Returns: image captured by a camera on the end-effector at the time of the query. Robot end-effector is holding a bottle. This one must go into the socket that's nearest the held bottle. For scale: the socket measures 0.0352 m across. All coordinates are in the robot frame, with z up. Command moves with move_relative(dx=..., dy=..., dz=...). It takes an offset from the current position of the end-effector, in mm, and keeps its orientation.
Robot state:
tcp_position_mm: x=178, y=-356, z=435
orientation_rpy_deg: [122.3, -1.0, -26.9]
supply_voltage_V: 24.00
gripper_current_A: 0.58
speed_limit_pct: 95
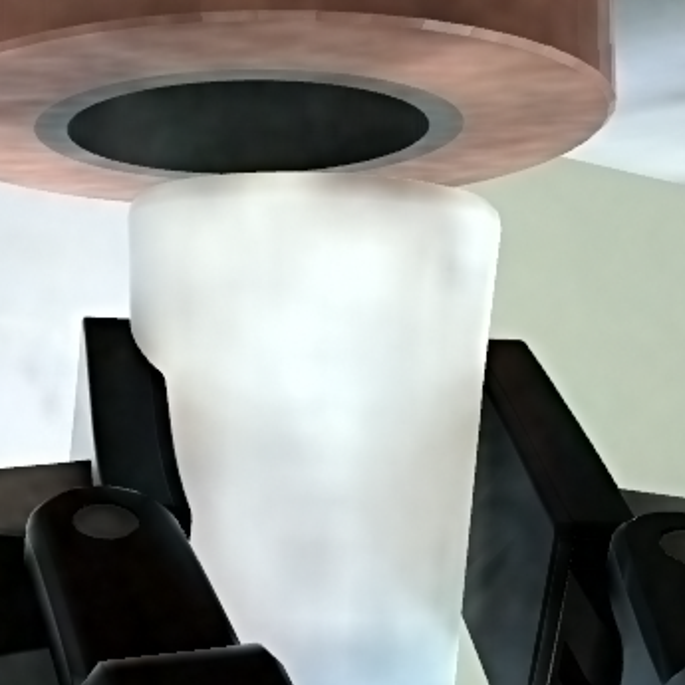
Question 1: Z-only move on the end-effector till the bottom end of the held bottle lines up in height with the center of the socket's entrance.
move_relative(dx=0, dy=0, dz=-8)

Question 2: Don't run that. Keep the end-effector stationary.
move_relative(dx=0, dy=0, dz=0)
